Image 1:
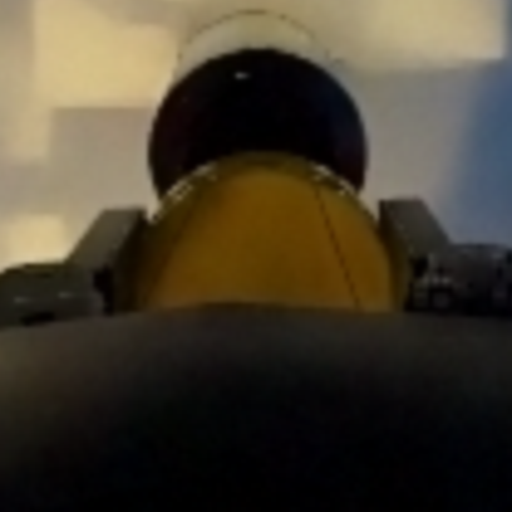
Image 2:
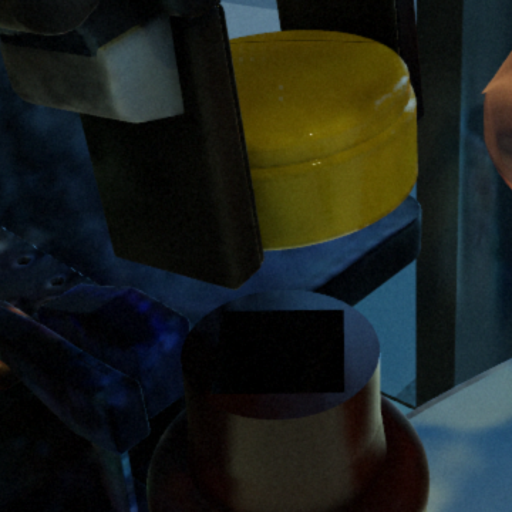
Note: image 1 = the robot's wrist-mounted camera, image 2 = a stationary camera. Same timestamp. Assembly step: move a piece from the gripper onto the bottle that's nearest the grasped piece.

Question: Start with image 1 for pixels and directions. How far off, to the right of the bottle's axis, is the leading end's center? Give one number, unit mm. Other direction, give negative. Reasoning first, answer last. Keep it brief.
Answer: Leading end at (262, 269), bottle at (261, 192)
Gap along the axis ≈ 34.0 mm
Pushed straight on, it lands at (258, 205)
Its miss has a component of 3.3 px to the left
Scale that way ≈ 5.05 px/mm
Offset = 3.3 / 5.05 = 0.7 mm
Final answer: -0.7

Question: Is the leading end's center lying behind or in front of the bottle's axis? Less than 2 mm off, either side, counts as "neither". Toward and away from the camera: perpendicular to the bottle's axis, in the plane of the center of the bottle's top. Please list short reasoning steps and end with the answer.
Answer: Image 1: leading end at (262, 269), bottle at (261, 192)
Image 2: leading end at (282, 178), bottle at (280, 350)
Let g be the gap along the axis, d the offset away from image 1's camera, and s the offset to the right in image 1
s ≈ -0.7 mm
In image 1 it looks 12.7 mm out along the axis: 0.3 g + 0.95 d + 0.01 s = 12.7
In image 2 it looks 24.9 mm out along the axis: 0.77 g - 0.36 d + 0.52 s = 24.9
Solving: g = 34.0 mm, d = 2.6 mm
Final answer: Behind

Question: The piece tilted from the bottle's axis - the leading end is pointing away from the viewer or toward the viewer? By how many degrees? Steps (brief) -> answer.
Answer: Leading end at (262, 269)
10 mm back along its center line: (263, 288)
If it were straight, that would be at (263, 293)
The difference has a component of 5.2 px toward the viewer
At about 5.97 px/mm, that's 5.2 / 5.97 = 0.9 mm
Its tail end leans asin(0.9 / 10) = 5° that way, so its leading end points away from the viewer
Final answer: Away, 5°

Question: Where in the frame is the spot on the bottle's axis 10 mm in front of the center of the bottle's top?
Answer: (262, 208)

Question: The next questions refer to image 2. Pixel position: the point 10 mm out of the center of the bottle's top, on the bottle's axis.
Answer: (277, 301)

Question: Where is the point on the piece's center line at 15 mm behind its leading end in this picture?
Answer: (269, 85)

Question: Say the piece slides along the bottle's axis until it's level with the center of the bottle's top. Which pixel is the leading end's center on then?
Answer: (292, 357)
